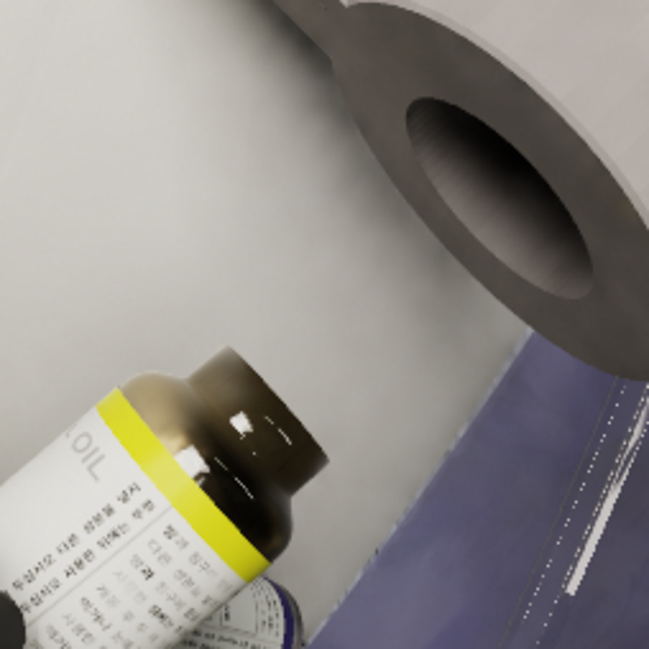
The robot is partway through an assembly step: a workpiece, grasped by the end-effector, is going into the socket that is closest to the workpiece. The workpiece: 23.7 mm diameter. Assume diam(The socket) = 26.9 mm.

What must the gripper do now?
Move the workpiece 2 mm toward the viewer. Then guide it straight in.
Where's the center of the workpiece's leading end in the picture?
(277, 403)
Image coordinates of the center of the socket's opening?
(496, 200)
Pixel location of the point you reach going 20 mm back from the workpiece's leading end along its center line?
(126, 533)
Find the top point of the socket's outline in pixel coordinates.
(408, 106)
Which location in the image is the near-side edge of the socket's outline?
(532, 165)
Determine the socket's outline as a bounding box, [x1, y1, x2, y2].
[406, 97, 592, 298]
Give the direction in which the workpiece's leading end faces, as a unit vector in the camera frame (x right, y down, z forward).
[0.76, -0.65, 0.03]
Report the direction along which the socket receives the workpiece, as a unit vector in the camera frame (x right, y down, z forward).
[0.76, -0.65, 0.05]
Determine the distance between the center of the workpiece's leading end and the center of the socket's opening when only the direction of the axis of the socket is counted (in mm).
31
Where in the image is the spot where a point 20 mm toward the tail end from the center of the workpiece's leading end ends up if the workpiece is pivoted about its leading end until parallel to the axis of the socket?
(126, 534)
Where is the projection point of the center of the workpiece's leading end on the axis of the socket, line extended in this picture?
(278, 402)
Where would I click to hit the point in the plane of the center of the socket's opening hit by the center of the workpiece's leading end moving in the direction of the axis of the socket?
(492, 204)
